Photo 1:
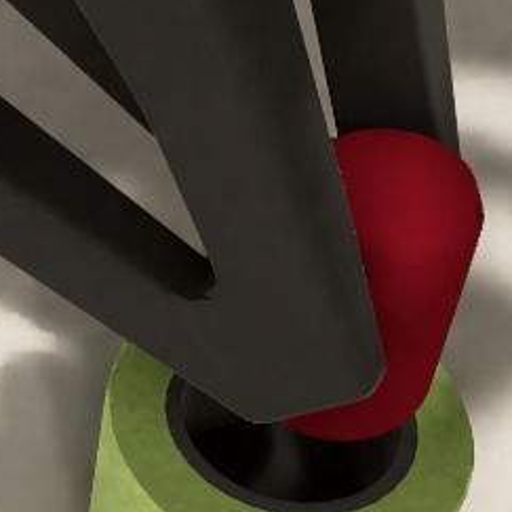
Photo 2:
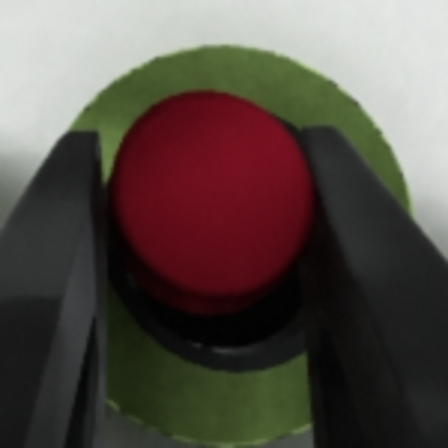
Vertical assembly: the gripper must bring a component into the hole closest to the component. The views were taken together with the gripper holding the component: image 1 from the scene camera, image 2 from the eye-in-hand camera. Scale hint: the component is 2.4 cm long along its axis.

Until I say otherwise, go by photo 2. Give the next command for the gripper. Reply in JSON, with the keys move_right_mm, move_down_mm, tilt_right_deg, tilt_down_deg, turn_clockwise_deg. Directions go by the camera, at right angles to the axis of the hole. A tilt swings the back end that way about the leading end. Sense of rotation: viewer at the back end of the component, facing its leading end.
{"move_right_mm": 2.6, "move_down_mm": 1.9, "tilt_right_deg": -3, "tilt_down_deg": -2, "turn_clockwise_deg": 0}
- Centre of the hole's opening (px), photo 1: (291, 412)
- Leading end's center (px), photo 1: (333, 369)
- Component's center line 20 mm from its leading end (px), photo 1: (375, 219)
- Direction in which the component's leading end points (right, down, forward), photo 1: [-0.05, 0.65, 0.76]
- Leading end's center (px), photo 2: (202, 210)
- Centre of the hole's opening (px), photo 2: (226, 235)
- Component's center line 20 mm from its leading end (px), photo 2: (230, 199)
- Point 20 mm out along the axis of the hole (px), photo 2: (246, 222)
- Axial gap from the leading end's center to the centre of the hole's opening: 5.4 mm
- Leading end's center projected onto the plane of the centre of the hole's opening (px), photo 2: (198, 214)
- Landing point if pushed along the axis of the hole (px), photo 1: (321, 405)

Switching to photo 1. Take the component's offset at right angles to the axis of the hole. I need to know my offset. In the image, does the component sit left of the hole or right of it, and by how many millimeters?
Right of it, 2.5 mm

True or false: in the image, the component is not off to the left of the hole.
True
